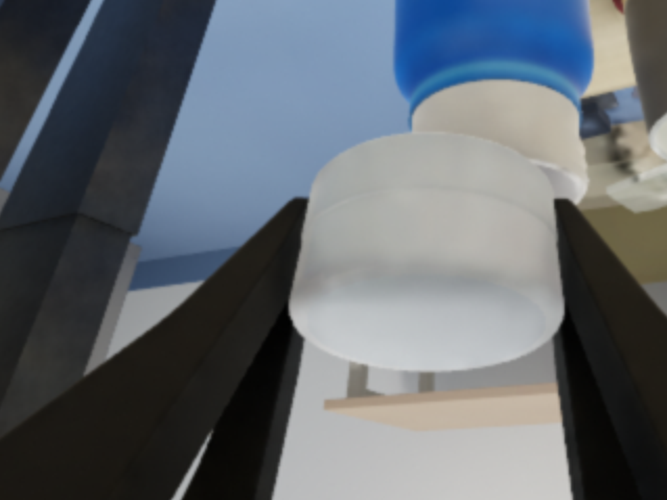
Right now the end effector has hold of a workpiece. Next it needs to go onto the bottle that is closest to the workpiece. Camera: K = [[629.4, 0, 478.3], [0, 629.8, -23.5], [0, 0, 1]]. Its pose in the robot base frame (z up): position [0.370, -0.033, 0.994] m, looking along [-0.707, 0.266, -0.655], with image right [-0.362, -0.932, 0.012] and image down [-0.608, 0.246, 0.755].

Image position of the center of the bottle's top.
(497, 195)
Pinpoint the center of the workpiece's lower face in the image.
(433, 201)
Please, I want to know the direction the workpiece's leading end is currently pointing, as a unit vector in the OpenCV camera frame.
[-0.01, -0.65, 0.76]
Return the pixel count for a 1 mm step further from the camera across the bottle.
2.0
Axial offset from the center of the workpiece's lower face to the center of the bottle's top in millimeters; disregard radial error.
6 mm
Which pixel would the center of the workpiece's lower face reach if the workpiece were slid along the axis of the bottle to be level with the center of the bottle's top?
(434, 167)
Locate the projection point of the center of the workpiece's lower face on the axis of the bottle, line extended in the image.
(498, 226)
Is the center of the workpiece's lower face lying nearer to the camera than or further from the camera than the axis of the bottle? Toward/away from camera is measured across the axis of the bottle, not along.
nearer
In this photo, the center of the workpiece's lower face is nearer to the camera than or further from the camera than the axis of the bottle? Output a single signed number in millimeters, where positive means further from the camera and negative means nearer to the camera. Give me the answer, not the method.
-13
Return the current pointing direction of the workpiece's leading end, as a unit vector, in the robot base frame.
[-0.13, 0.05, -0.99]
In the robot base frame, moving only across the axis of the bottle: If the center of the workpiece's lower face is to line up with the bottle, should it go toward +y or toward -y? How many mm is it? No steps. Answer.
-y, 6 mm
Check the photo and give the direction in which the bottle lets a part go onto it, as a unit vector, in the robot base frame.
[0.00, 0.00, -1.00]
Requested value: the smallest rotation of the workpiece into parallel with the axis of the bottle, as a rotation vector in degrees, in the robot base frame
[-3, -8, 0]
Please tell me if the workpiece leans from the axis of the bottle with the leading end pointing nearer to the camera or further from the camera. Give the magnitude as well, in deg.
further, 8 degrees
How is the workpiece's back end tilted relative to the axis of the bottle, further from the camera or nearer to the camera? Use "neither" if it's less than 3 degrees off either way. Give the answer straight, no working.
nearer
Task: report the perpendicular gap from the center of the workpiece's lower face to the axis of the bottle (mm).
17 mm
